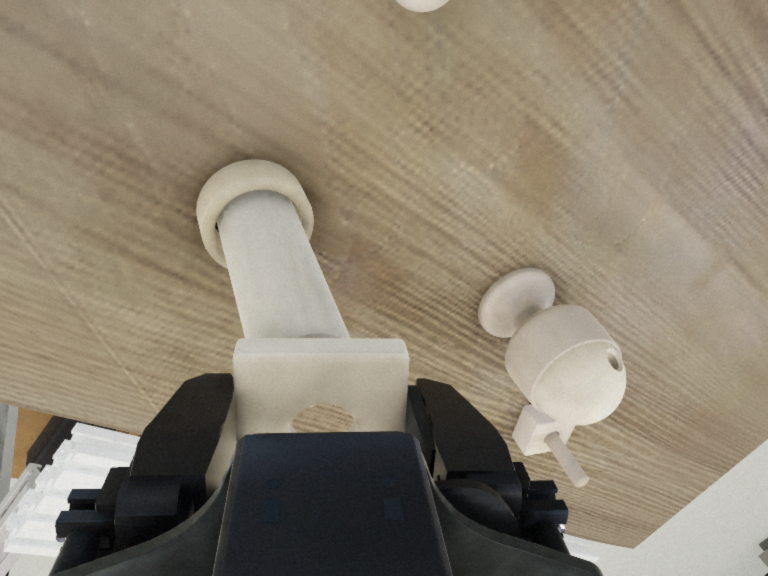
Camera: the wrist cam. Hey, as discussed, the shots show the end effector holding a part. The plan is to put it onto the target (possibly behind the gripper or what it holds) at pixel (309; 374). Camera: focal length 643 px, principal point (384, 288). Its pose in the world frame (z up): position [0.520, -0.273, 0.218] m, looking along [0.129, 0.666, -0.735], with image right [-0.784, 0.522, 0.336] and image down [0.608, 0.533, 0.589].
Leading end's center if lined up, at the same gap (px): (321, 407)

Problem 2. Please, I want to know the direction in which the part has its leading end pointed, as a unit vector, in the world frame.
[-0.03, 0.36, -0.93]
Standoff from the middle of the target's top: 12.7 mm

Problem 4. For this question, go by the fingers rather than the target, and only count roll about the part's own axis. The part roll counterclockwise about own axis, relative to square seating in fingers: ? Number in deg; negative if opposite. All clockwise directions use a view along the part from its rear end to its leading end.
1

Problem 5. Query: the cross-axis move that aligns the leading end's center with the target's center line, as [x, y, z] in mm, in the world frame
[-1.3, -1.8, 0.0]

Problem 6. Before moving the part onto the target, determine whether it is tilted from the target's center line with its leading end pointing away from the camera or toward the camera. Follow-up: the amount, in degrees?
19° away

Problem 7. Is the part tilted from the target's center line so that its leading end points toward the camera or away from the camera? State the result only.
Away
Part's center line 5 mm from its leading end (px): (321, 423)
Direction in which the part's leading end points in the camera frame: [-0.10, -0.37, 0.92]

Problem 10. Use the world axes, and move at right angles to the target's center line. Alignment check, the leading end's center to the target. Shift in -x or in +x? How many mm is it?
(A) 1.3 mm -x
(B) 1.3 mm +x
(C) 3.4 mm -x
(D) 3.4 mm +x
A

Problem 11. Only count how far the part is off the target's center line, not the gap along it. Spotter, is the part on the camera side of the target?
No

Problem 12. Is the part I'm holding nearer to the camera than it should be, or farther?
It's farther than it should be.

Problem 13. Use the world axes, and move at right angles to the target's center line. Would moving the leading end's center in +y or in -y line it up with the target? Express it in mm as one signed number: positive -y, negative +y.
1.8
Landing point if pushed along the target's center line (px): (309, 379)
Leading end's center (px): (321, 412)

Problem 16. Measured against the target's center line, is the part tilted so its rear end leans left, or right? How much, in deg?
10° left

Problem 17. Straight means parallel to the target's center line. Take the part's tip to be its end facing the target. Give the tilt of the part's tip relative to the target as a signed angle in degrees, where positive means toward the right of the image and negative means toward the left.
+10°
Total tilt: 21°
